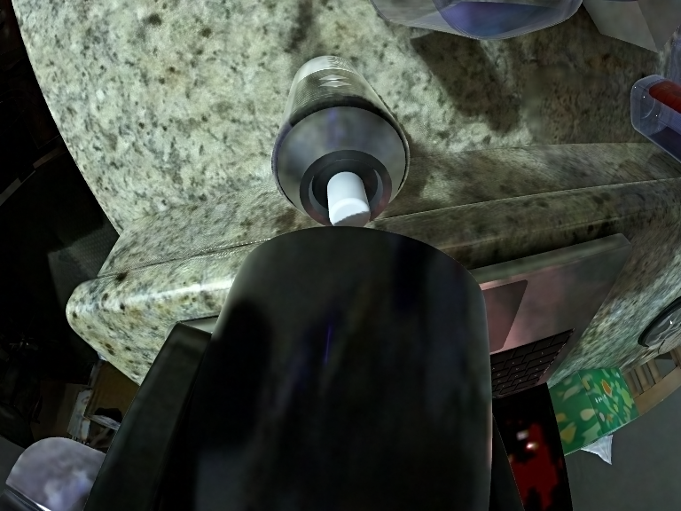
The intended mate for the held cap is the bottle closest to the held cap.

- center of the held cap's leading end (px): (357, 316)
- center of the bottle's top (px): (350, 217)
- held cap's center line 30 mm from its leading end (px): (333, 464)
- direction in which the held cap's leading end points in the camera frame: [0.16, -0.75, 0.65]
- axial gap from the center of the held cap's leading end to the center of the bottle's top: 34.6 mm
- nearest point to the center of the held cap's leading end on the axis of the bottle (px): (366, 317)
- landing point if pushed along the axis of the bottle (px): (344, 217)

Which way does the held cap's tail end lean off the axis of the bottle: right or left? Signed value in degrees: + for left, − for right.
14

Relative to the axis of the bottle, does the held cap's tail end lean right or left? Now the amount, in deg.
left, 14°

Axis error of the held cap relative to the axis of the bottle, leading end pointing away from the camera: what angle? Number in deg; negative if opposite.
-4

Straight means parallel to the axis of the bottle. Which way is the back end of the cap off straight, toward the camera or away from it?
Away from the camera, by 4°.

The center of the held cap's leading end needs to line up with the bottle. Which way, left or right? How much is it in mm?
right, 1.8 mm

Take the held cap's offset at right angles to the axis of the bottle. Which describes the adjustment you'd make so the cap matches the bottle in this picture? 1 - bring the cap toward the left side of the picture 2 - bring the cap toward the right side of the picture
2
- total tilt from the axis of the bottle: 15°
